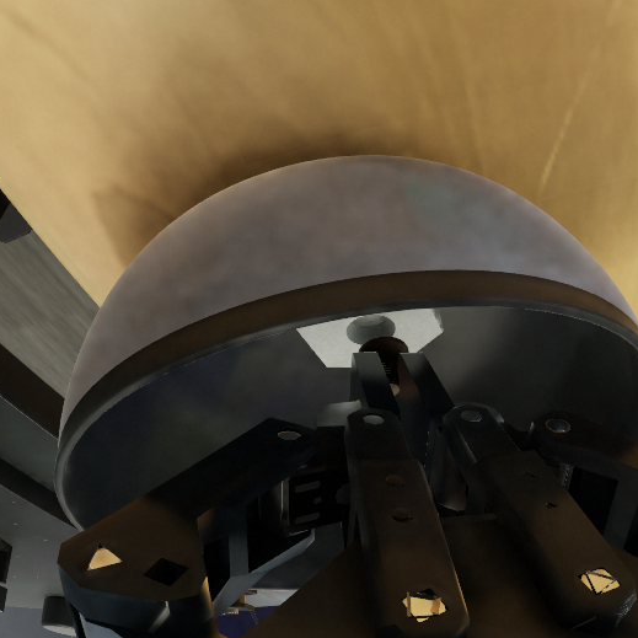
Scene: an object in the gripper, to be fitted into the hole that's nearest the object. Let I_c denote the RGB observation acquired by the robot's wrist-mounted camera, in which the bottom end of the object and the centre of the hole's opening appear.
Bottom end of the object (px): (382, 352)
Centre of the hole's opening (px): (370, 330)
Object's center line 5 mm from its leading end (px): (384, 365)
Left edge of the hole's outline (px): (346, 333)
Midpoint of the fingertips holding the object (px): (386, 385)
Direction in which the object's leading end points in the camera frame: [-0.02, -0.67, 0.74]
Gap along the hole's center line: 15.4 mm
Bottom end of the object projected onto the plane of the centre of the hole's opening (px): (377, 312)
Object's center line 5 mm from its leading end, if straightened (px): (384, 366)
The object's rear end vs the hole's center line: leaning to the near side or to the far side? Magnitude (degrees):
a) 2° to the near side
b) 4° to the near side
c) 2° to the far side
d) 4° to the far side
b
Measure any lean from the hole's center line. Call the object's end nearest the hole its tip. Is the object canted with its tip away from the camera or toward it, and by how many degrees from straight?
Tip away from the camera, 4°
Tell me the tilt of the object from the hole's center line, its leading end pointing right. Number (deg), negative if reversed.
-1
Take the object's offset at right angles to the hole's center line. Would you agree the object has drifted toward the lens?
Yes
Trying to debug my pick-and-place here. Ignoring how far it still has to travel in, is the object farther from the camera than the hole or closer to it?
Closer
